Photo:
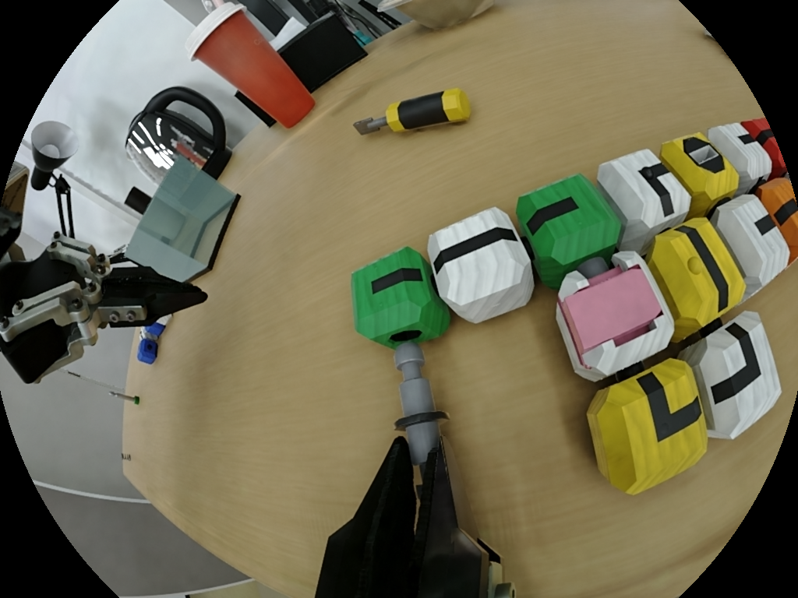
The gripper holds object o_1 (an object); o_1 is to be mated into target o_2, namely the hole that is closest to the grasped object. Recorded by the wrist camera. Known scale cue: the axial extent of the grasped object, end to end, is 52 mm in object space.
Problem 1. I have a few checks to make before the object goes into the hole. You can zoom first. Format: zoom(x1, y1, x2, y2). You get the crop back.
zoom(310, 300, 470, 460)
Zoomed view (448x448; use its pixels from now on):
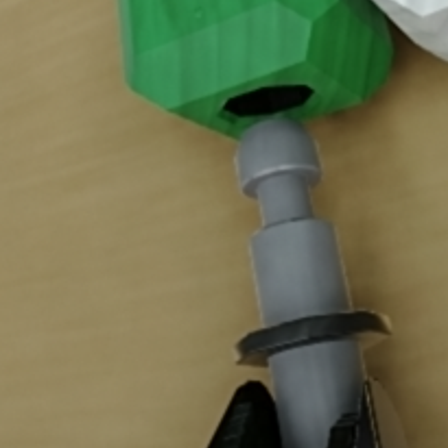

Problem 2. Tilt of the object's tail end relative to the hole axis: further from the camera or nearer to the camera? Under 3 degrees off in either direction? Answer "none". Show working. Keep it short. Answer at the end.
If it were straight, the object would be seen about 73° from end-on
It's seen about 65° from end-on
Its tail end leans 73 - 65 = 8° nearer to the camera, so its leading end points further from the camera
Answer: nearer

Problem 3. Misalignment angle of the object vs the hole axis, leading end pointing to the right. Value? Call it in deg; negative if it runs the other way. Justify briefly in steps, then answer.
Leading end at [272, 131]
30 mm back along its center line: [318, 376]
If it were straight, that would be at [318, 377]
The difference has a component of 0.0 px to the right
At about 9.22 px/mm, that's 0.0 / 9.22 = 0.0 mm
Its tail end leans asin(0.0 / 30) = 0° that way
Answer: 0

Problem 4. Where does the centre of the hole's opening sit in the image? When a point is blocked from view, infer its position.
[268, 104]

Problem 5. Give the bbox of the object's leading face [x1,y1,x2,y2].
[236, 114, 307, 146]

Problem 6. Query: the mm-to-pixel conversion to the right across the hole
8.2

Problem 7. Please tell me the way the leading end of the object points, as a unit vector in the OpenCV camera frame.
[-0.15, -0.81, 0.57]

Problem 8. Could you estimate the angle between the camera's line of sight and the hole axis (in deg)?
71 degrees

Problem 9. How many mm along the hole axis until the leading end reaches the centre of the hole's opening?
3.4 mm

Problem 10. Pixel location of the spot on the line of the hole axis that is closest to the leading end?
[273, 130]

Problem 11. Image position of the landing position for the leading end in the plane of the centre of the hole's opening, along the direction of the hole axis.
[267, 105]
